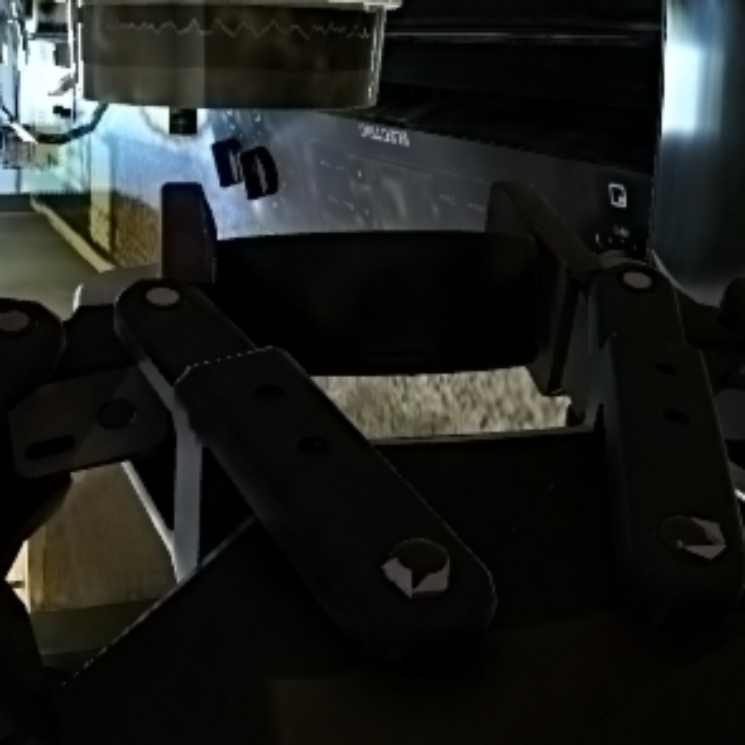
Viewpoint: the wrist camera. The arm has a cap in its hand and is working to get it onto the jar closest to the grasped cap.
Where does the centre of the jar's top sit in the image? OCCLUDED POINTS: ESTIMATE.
(224, 98)
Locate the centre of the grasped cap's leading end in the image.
(365, 244)
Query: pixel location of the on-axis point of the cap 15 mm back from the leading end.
(366, 338)
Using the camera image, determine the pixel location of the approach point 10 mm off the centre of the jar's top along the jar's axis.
(223, 160)
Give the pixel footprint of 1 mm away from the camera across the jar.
0.6
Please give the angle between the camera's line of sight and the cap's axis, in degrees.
86.1 degrees
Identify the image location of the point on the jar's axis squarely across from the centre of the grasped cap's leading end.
(221, 236)
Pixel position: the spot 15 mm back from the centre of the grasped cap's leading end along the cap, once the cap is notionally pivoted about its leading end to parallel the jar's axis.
(360, 334)
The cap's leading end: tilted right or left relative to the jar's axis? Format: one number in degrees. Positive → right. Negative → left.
-2.9
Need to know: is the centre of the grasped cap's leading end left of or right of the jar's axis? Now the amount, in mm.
Right, 23.5 mm
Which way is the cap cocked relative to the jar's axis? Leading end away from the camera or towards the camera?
Away
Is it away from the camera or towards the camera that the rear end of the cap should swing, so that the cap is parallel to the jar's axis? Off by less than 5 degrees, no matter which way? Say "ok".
Away
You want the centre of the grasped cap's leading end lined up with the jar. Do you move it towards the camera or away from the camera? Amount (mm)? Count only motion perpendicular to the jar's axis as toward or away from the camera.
Hard to tell from this view: somewhere between 8.0 mm towards and 9.0 mm away. A closer look or another angle would help.
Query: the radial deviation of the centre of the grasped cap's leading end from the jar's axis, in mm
23.6 mm
